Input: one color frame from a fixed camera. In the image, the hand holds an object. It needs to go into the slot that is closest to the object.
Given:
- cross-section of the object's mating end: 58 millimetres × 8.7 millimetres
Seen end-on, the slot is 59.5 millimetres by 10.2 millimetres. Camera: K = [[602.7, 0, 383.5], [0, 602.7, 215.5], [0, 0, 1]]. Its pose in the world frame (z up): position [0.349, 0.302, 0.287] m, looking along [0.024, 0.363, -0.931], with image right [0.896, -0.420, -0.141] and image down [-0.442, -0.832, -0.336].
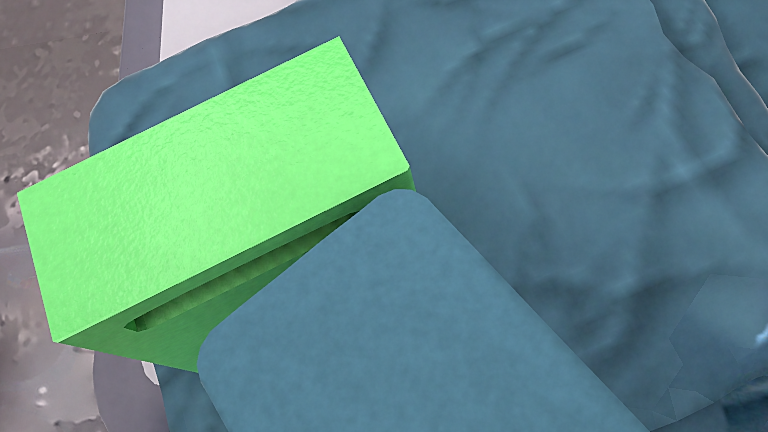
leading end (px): [301, 267]
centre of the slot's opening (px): [247, 271]
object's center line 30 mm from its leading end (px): [385, 381]
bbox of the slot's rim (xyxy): [123, 211, 365, 331]
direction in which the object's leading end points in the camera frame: [-0.58, -0.66, 0.47]
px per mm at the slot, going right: 4.5
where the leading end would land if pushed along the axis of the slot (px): [286, 231]
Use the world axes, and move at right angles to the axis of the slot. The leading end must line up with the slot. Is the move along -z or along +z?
-z
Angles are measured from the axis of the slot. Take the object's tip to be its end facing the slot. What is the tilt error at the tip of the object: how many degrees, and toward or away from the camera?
10° away from the camera
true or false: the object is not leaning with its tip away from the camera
false
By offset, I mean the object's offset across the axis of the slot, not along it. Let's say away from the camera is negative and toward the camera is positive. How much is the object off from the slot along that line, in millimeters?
+13 mm
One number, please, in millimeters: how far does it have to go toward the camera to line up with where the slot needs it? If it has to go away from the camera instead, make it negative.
-13 mm
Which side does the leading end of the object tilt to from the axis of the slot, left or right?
left
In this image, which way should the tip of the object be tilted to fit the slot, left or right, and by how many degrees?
Right, 11 degrees
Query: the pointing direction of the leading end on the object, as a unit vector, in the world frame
[-0.22, 0.97, -0.14]
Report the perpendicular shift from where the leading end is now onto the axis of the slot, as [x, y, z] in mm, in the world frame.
[-13.5, 0.0, -10.5]
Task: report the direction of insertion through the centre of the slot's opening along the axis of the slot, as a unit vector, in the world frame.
[0.00, 1.00, 0.00]
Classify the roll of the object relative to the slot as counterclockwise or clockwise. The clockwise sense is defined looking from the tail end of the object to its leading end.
counterclockwise
